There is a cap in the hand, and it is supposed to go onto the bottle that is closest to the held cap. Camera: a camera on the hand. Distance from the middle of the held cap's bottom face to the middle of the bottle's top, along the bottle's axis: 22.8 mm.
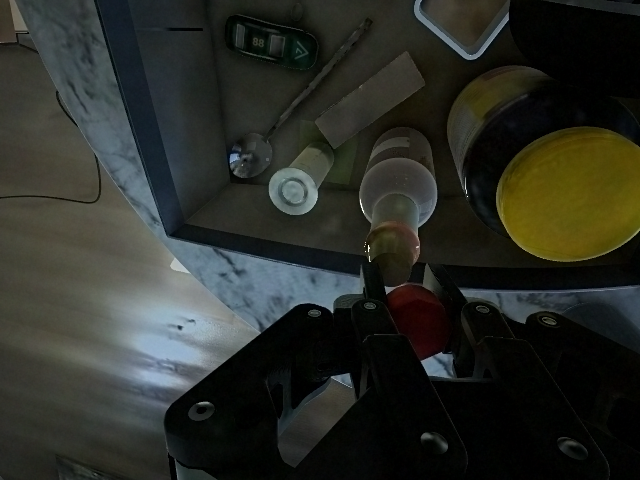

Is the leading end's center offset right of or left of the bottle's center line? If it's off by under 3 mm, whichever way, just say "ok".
right
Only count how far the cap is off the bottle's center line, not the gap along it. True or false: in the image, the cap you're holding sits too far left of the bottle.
False
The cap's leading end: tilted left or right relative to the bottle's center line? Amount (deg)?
left, 12°
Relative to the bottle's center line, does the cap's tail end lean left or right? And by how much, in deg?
right, 12°
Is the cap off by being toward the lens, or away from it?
Away from the lens, 4.0 mm.
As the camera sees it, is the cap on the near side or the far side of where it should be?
the far side
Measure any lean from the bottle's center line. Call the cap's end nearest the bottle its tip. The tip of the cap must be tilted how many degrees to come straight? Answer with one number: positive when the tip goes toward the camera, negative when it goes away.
+15°
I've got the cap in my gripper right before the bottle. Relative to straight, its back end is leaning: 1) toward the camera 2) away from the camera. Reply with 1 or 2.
1
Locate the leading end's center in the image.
(409, 312)
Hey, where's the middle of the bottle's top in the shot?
(389, 270)
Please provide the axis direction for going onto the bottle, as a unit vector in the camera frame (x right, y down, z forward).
[0.21, -0.48, 0.85]
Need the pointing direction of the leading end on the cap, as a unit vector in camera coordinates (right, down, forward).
[0.02, -0.24, 0.97]
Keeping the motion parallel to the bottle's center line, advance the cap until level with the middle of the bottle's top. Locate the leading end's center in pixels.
(410, 279)
